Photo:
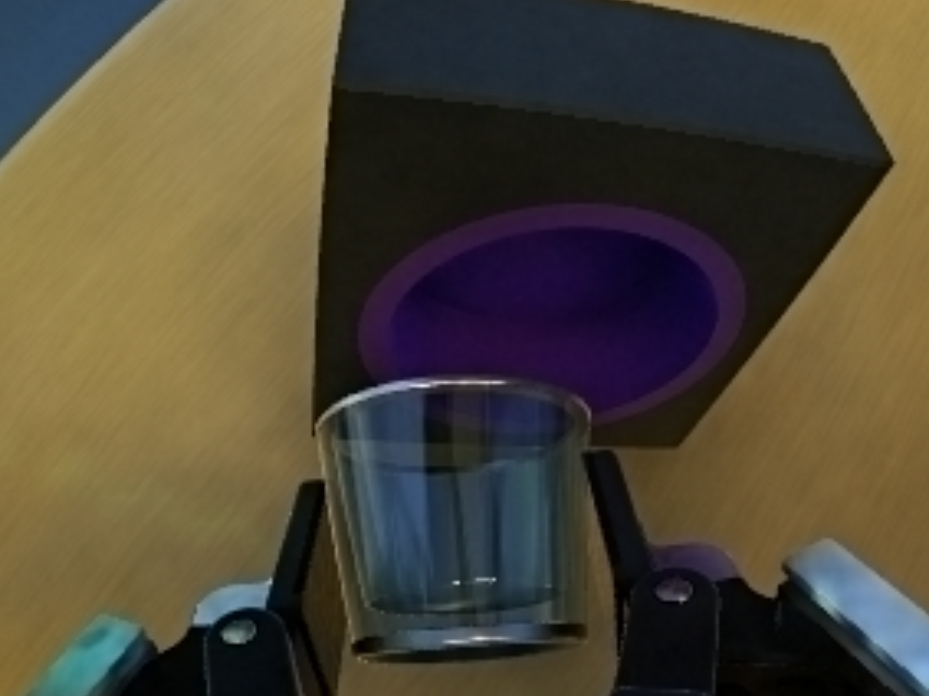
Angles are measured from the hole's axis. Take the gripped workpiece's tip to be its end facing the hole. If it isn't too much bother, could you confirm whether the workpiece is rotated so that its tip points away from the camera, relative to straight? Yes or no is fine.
No
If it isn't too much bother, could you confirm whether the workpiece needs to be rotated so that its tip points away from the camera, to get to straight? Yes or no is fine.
Yes
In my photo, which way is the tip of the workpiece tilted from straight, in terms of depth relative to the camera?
Toward the camera
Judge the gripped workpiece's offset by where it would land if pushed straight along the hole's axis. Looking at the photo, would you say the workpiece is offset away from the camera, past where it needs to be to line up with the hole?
Yes
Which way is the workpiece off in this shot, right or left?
It's off to the left.
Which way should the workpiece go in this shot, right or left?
It should go right.
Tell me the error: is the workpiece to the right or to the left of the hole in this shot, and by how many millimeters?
To the left, 18.8 millimeters
